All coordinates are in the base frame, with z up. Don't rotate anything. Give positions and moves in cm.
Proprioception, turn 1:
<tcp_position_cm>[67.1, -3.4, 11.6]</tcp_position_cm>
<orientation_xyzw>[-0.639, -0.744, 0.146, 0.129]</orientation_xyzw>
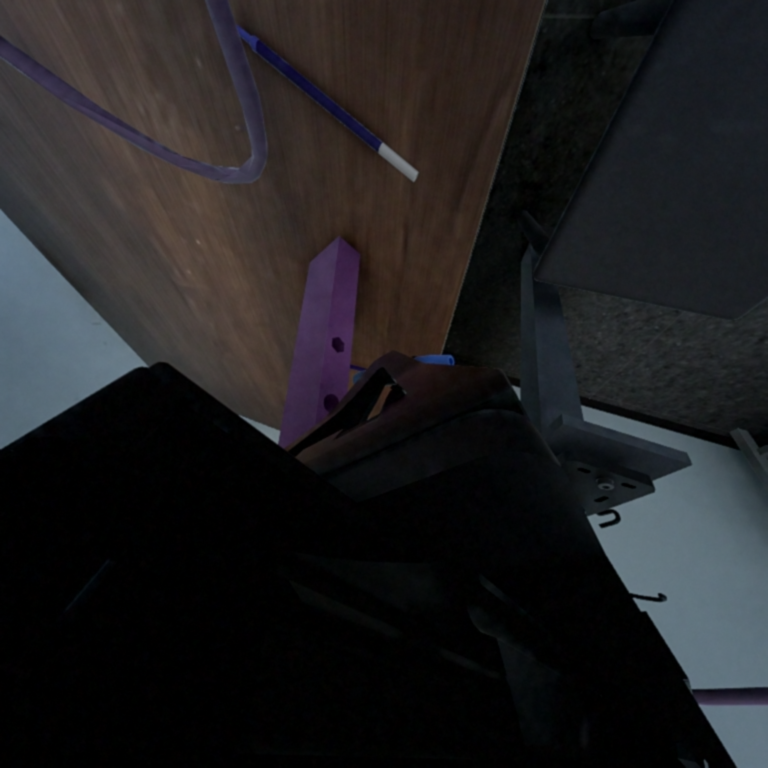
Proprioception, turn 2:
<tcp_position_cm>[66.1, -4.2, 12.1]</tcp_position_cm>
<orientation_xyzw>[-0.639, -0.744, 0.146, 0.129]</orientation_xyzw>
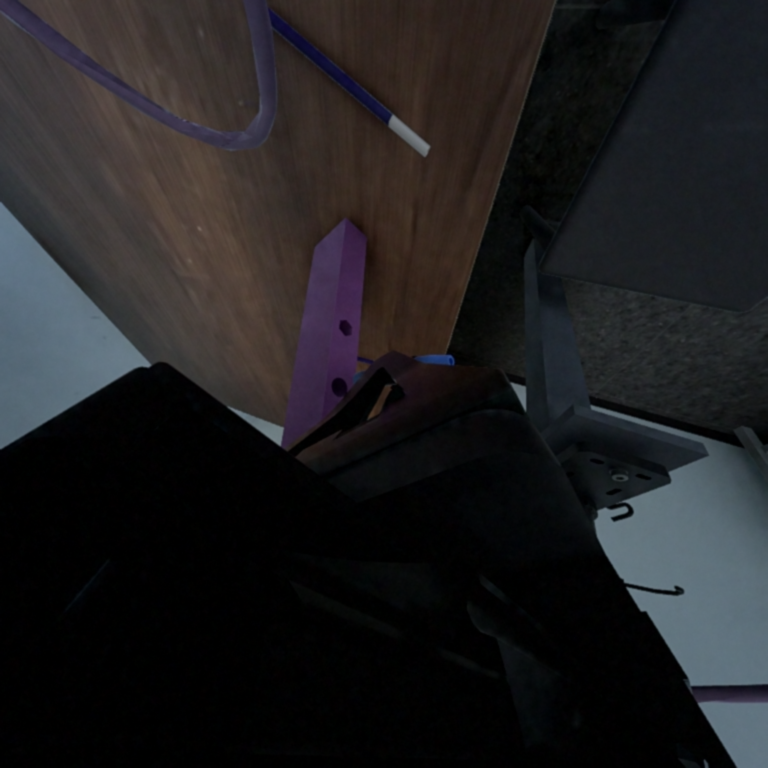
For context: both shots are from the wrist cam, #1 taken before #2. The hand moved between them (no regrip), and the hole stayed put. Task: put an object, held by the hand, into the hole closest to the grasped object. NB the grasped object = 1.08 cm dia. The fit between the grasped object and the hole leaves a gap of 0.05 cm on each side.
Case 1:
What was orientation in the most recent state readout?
[-0.639, -0.744, 0.146, 0.129]

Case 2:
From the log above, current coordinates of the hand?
[66.1, -4.2, 12.1]
